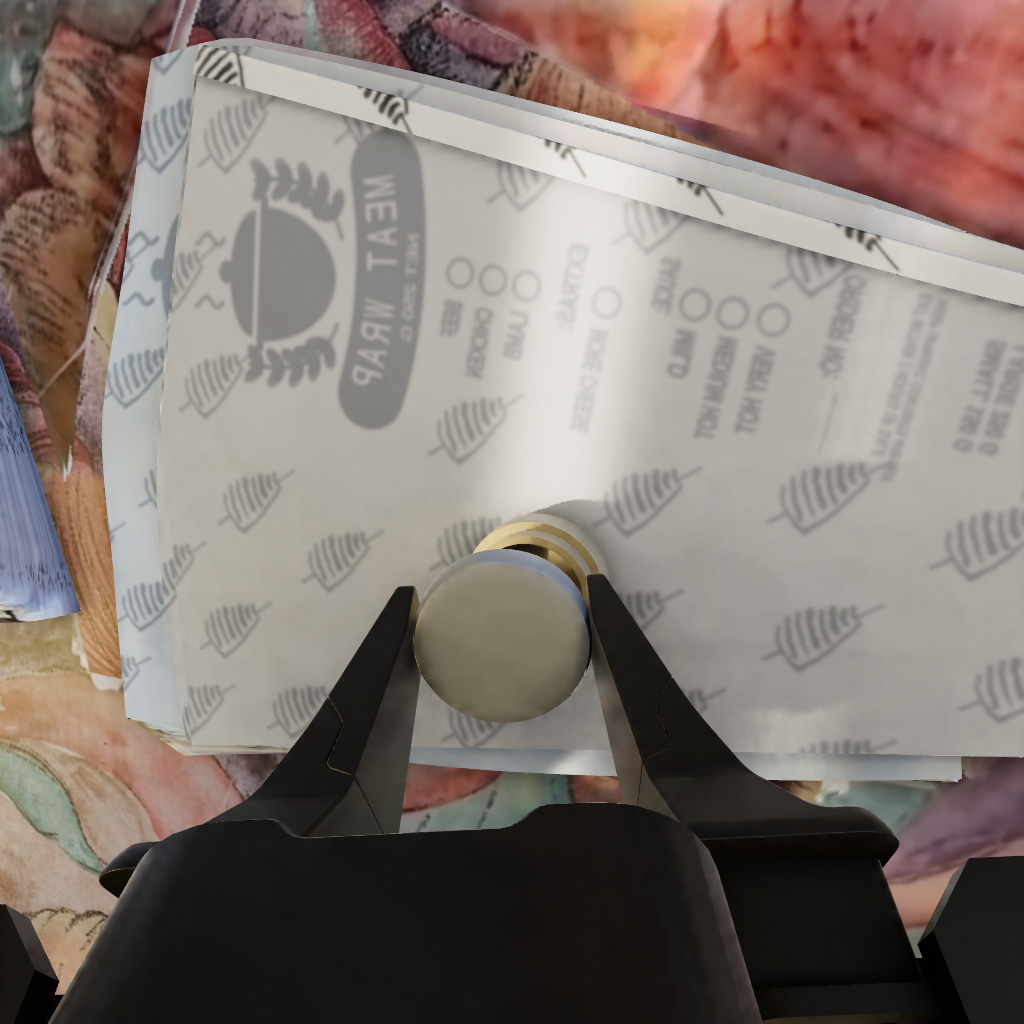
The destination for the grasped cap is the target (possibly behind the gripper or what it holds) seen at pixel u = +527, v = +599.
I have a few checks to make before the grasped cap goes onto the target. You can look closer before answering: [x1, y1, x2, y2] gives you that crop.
[370, 510, 660, 800]
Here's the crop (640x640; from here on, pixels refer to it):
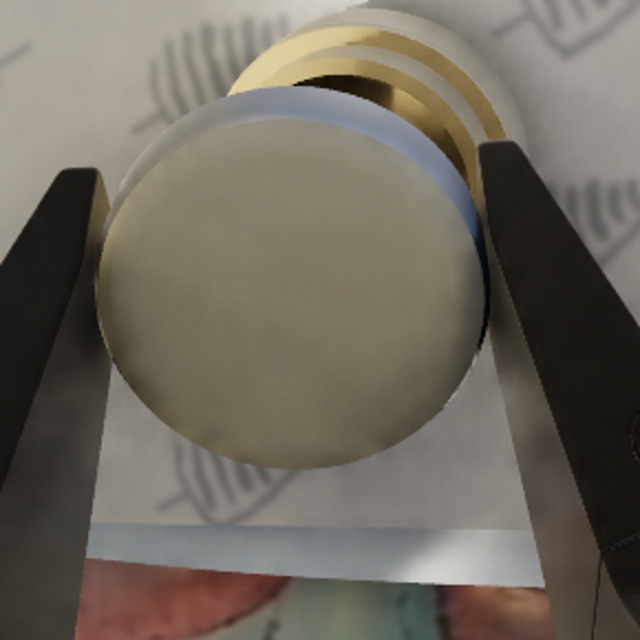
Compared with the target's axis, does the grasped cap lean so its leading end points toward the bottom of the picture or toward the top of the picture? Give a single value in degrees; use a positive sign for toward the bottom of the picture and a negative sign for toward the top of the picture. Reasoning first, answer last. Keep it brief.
Leading end at (295, 263)
10 mm back along its center line: (288, 309)
If it were straight, that would be at (268, 298)
The difference has a component of 10.2 px toward the bottom of the picture
At about 9.77 px/mm, that's 10.2 / 9.77 = 1.0 mm
Its tail end leans asin(1.0 / 10) = 6° that way, so its leading end points toward the top of the picture
=> -6
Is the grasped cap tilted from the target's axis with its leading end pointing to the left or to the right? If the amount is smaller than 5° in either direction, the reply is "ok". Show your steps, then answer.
Leading end at (295, 263)
10 mm back along its center line: (288, 309)
If it were straight, that would be at (268, 298)
The difference has a component of 20.1 px to the right
At about 9.98 px/mm, that's 20.1 / 9.98 = 2.0 mm
Its tail end leans asin(2.0 / 10) = 12° that way, so its leading end points to the left
=> left
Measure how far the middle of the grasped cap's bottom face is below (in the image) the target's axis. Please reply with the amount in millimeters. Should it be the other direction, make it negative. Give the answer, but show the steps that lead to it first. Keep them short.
Leading end at (295, 263), target at (346, 196)
Gap along the axis ≈ 24.5 mm
Pushed straight on, it lands at (349, 193)
Its miss has a component of 3.4 px toward the top of the picture
Scale that way ≈ 8.14 px/mm
Offset = 3.4 / 8.14 = 0.4 mm
=> -0.4
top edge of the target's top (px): (347, 56)
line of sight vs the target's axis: 22°
